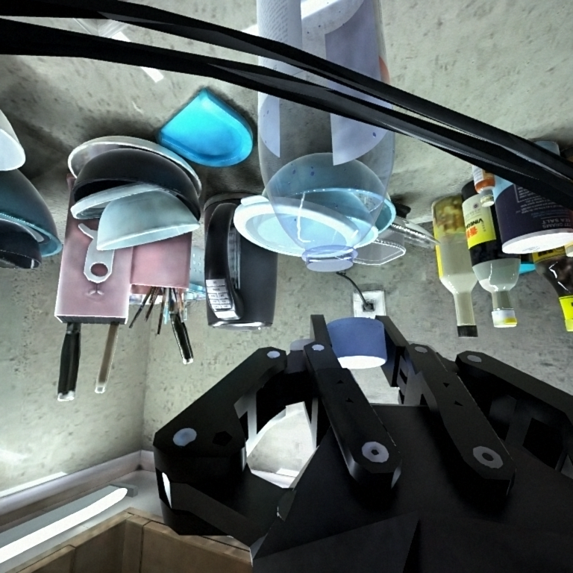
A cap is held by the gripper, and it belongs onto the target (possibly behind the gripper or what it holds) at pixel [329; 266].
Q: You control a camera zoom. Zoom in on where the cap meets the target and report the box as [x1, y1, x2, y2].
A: [270, 220, 460, 410]
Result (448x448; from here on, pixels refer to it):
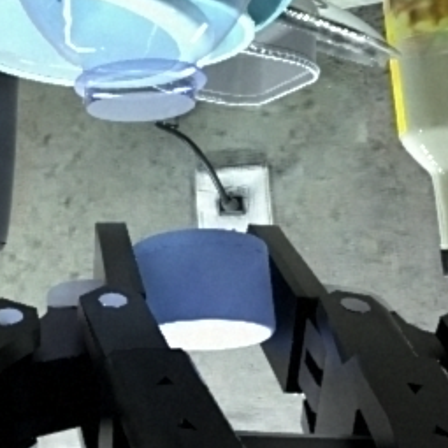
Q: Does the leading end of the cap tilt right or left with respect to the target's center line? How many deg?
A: 1 degree left
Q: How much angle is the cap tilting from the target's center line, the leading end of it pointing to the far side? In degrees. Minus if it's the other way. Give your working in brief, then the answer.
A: If it were straight, the cap would be seen about 86° from end-on
It's seen about 71° from end-on
Its back end leans 86 - 71 = 15° to the near side, so its leading end points to the far side
Answer: +15
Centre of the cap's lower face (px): x=196, y=252
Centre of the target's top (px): x=140, y=108
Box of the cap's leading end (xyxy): [128, 227, 267, 272]
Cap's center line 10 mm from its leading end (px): x=199, y=296
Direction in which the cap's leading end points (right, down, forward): [0.02, -0.89, 0.45]
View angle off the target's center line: 74 degrees
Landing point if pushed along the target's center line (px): x=187, y=106
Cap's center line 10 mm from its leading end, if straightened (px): x=199, y=297
